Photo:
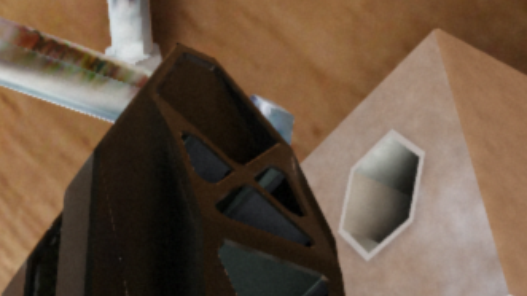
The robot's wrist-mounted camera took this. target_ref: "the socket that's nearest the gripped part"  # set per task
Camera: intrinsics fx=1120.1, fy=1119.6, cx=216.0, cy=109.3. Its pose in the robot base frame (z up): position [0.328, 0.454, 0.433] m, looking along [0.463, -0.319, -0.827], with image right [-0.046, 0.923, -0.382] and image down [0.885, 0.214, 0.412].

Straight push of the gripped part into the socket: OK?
Not yet. Tilt the gripped part's rear end 4° up in the image and 5° farther from the camera, pivoting on its leading end. Move the gripped part 2 mm farther from the camera. Then slide it straight in.
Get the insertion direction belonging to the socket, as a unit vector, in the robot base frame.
[0.48, 0.72, -0.50]
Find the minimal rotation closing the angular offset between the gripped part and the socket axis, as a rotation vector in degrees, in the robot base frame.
[5, -4, 0]
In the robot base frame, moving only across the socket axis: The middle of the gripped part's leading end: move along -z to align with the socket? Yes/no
yes
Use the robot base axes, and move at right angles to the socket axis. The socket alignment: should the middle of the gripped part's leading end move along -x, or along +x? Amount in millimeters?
1 mm +x
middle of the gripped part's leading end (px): (270, 144)
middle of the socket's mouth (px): (380, 193)
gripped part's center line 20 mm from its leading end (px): (138, 98)
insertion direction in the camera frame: [0.84, 0.37, 0.40]
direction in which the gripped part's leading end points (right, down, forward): [0.83, 0.29, 0.48]
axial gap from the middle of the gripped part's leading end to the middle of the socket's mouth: 20 mm
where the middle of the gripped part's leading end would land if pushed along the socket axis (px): (387, 196)
